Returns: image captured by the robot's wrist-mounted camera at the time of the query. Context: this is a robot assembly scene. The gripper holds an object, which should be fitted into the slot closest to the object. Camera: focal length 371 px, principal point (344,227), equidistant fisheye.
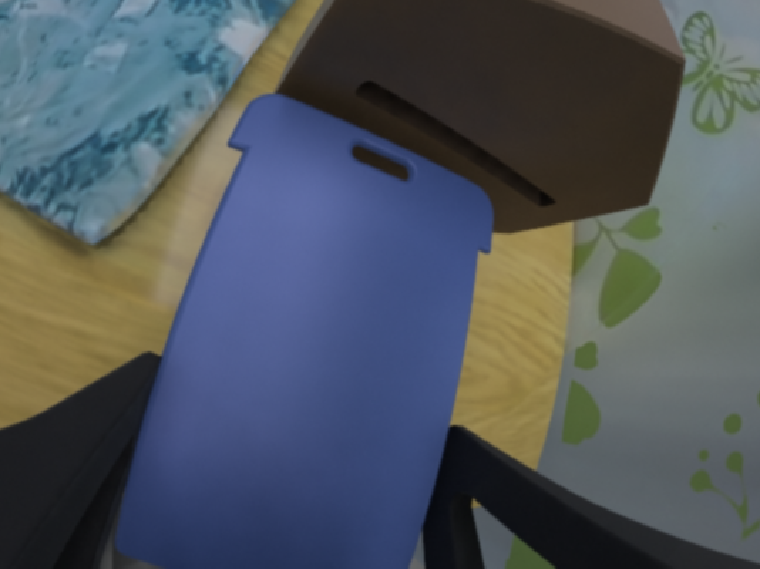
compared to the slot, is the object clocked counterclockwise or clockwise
counterclockwise

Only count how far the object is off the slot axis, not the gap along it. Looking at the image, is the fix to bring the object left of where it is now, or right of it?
The fix is to bring it right.

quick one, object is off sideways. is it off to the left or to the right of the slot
to the left

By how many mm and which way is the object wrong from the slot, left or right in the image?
22.6 mm left

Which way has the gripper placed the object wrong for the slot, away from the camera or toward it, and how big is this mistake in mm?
Toward the camera, 8.1 mm.

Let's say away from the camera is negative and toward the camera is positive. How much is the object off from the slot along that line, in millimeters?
+8.1 mm

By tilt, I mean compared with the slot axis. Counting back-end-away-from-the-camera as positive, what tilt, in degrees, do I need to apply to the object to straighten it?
7 degrees

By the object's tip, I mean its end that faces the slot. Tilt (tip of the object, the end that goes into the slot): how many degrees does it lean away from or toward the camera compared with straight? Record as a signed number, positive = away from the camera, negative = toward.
7°
